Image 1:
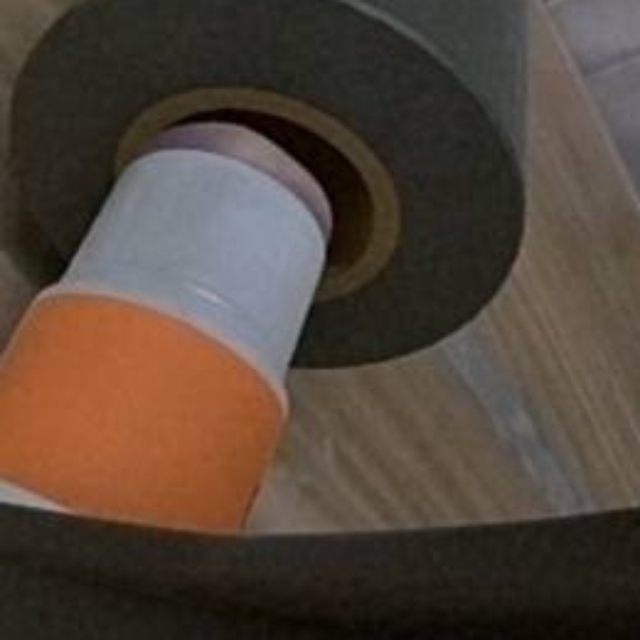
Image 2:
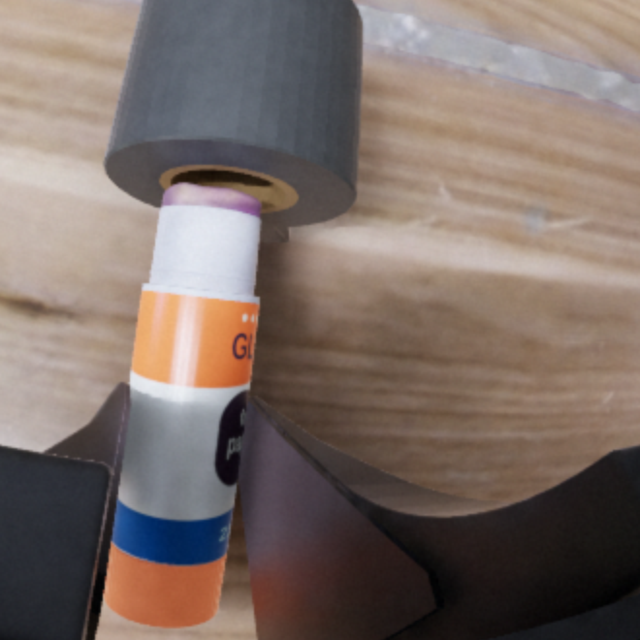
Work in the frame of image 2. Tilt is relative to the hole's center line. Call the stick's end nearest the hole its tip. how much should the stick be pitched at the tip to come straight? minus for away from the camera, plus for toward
-8°

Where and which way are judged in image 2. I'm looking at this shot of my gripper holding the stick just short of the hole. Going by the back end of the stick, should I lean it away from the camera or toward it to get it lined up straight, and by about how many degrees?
Toward the camera, 8°

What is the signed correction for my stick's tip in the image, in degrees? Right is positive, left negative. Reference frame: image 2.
2°

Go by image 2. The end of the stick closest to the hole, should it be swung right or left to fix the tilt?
It should be swung right.

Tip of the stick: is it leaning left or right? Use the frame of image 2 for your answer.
Left.

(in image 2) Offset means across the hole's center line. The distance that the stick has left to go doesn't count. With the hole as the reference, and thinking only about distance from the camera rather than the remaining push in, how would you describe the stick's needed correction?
Further from the camera

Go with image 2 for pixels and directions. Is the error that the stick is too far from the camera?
No

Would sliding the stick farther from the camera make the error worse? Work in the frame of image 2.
No

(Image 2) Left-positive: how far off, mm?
4 mm
